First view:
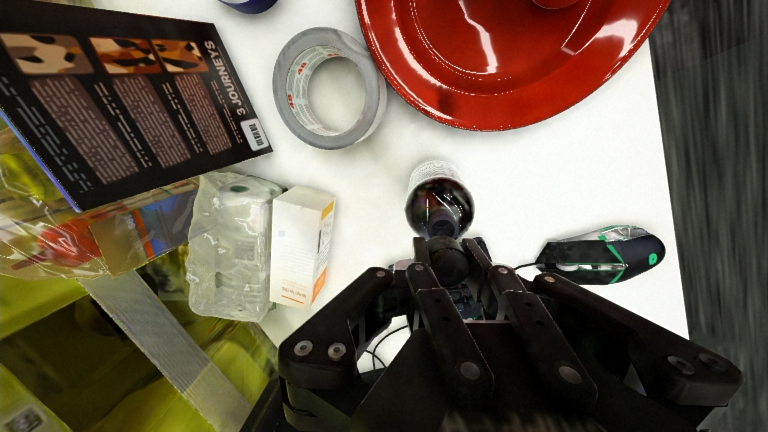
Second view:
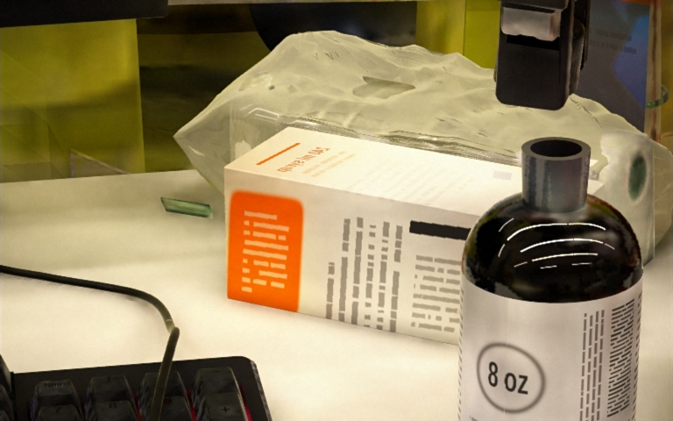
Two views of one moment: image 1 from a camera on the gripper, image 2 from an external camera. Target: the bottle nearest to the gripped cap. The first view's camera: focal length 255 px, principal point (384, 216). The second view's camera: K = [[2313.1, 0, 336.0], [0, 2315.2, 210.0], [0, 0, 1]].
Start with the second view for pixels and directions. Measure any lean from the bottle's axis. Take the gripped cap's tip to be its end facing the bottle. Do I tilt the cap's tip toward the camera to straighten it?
Yes.
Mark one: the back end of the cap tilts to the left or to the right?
right
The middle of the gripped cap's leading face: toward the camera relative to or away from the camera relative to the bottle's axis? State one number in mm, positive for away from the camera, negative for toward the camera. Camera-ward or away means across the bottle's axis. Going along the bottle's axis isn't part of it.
4
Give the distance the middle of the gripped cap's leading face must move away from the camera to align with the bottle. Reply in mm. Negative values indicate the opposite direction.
-4
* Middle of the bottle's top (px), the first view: (442, 230)
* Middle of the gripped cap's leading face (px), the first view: (440, 254)
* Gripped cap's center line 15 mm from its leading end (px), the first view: (445, 264)
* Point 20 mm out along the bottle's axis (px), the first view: (445, 243)
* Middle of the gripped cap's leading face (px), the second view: (535, 82)
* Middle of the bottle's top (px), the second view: (556, 148)
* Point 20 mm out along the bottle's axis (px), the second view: (557, 88)
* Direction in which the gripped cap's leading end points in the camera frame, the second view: [-0.08, 0.87, 0.48]
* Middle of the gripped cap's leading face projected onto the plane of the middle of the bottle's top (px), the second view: (533, 143)
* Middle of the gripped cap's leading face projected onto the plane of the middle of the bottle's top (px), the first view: (438, 239)
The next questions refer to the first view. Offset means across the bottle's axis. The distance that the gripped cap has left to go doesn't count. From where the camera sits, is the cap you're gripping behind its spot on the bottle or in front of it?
Behind
